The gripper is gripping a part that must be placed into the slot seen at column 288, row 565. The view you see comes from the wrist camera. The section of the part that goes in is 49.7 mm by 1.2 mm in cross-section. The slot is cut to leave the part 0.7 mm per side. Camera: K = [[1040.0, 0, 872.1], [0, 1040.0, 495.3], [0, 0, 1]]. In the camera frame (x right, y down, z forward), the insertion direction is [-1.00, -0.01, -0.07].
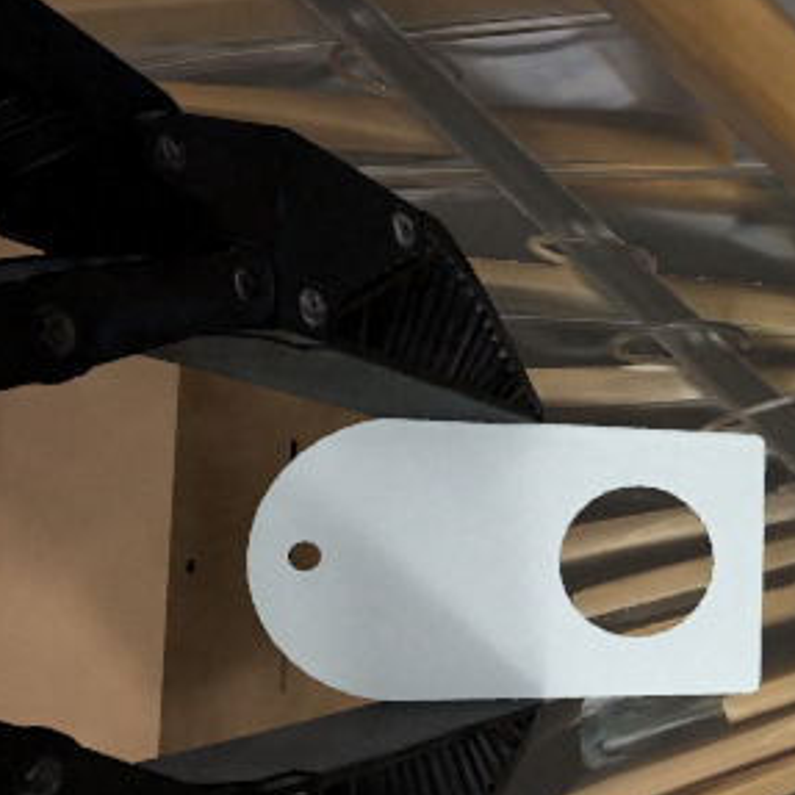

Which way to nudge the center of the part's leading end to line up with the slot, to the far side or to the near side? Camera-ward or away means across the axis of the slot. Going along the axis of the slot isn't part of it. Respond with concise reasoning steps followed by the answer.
Leading end at (248, 555), slot at (288, 565)
Gap along the axis ≈ 8.7 mm
Pushed straight in, it lands at (194, 554)
Its miss has a component of 93.9 px to the near side
Scale that way ≈ 2.87 px/mm
Offset = 93.9 / 2.87 = 32.7 mm
Answer: far side

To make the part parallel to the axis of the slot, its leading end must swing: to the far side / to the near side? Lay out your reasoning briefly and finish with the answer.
If it were straight, the part would be seen about 63° from end-on
It's seen about 76° from end-on
Its rear end leans 76 - 63 = 13° to the far side, so its leading end points to the near side
Answer: far side

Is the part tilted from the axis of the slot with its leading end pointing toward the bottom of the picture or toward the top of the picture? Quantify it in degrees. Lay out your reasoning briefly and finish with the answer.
Leading end at (248, 555)
50 mm back along its center line: (555, 559)
If it were straight, that would be at (548, 558)
The difference has a component of 1.1 px toward the bottom of the picture
At about 5.62 px/mm, that's 1.1 / 5.62 = 0.2 mm
Its rear end leans asin(0.2 / 50) = 0° that way
Answer: 0°

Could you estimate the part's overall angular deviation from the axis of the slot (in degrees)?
13
